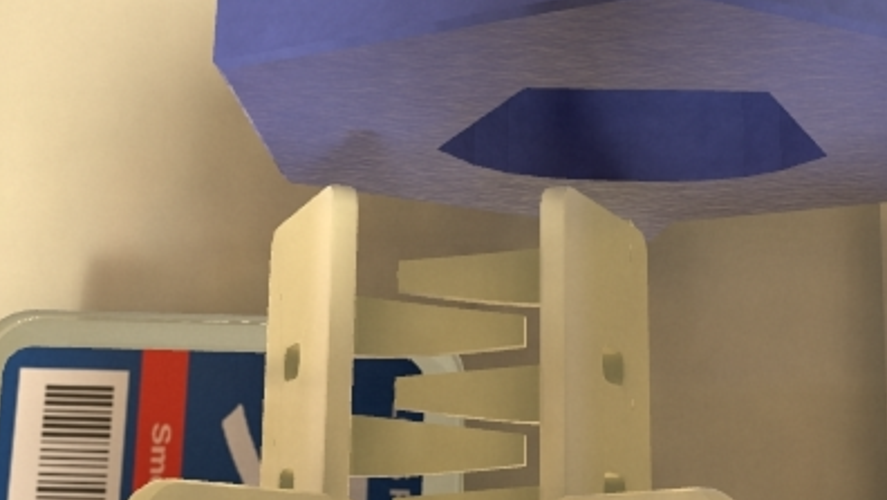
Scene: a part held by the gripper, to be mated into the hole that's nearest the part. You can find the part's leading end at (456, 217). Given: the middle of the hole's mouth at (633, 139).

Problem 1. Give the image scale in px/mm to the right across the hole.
11.4
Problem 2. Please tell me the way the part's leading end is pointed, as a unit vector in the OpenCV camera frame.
[0.02, -0.96, 0.28]
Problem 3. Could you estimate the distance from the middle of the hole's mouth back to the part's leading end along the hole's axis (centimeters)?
0.76
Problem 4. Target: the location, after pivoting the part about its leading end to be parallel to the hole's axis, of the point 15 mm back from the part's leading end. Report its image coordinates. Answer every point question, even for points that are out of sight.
(451, 392)
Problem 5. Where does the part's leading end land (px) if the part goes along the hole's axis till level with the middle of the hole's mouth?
(458, 133)
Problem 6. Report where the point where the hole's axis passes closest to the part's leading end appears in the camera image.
(633, 224)
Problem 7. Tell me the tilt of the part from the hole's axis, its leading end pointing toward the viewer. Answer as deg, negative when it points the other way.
-1
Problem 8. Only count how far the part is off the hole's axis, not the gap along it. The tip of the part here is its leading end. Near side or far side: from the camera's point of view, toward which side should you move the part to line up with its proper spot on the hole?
Far side
